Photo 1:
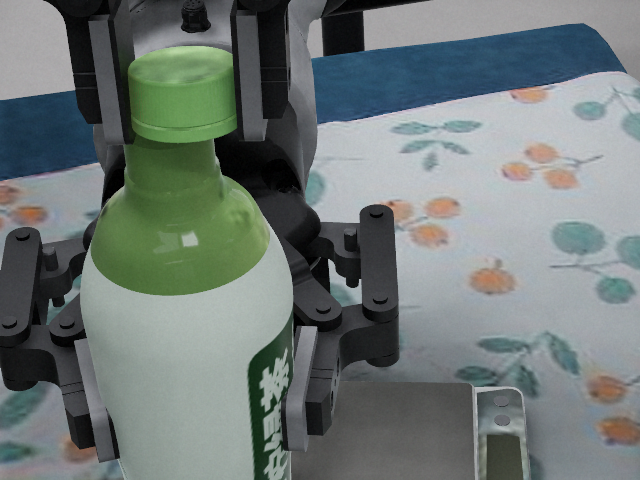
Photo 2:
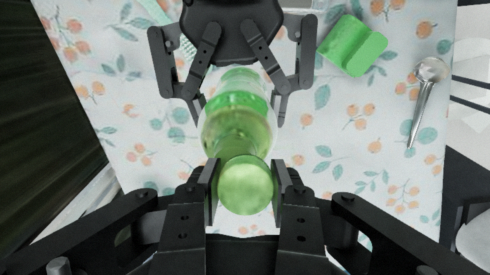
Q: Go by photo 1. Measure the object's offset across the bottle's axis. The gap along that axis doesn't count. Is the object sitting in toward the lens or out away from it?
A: in
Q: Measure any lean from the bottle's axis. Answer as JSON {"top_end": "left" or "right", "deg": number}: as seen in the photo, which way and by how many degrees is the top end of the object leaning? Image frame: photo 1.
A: {"top_end": "right", "deg": 2}
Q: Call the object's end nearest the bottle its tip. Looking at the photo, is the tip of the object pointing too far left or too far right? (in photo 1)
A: It's pointing too far left.
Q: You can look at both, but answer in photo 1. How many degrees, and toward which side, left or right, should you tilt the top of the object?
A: 2 degrees, left
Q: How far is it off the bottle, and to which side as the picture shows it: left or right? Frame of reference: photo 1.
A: 5.9 mm to the right
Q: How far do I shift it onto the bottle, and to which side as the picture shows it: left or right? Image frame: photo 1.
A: 5.9 mm to the left
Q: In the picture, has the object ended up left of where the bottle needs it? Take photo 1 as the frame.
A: No
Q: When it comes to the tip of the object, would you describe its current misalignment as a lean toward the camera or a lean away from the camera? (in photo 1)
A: Toward
